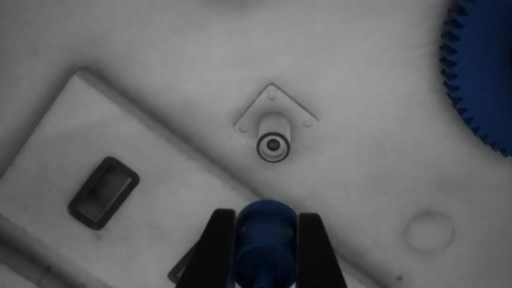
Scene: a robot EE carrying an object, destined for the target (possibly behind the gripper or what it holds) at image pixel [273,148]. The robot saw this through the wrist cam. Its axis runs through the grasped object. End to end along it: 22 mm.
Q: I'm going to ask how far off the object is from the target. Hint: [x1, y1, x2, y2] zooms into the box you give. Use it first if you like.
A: [170, 60, 380, 270]
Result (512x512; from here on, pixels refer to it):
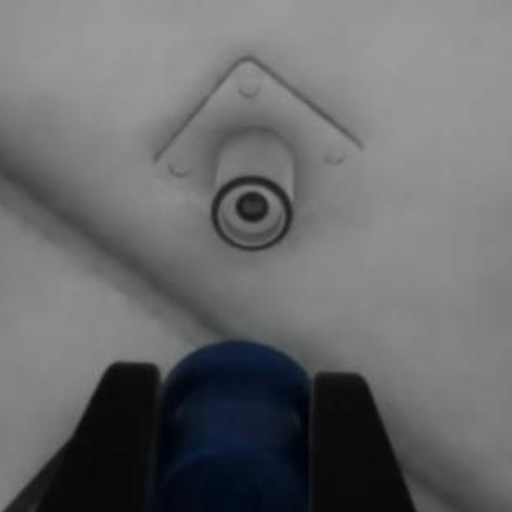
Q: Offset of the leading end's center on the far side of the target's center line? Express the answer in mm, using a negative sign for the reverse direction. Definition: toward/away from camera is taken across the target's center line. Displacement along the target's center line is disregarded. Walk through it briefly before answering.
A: Leading end at (238, 408), target at (251, 215)
Gap along the axis ≈ 25.0 mm
Pushed straight on, it lands at (249, 282)
Its miss has a component of 66.3 px further from the camera
Scale that way ≈ 8.72 px/mm
Offset = 66.3 / 8.72 = 7.6 mm
Answer: 7.6
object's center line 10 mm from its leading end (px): (234, 474)
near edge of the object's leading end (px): (245, 337)
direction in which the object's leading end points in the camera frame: [0.06, -0.41, 0.91]
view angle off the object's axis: 32°
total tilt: 1°
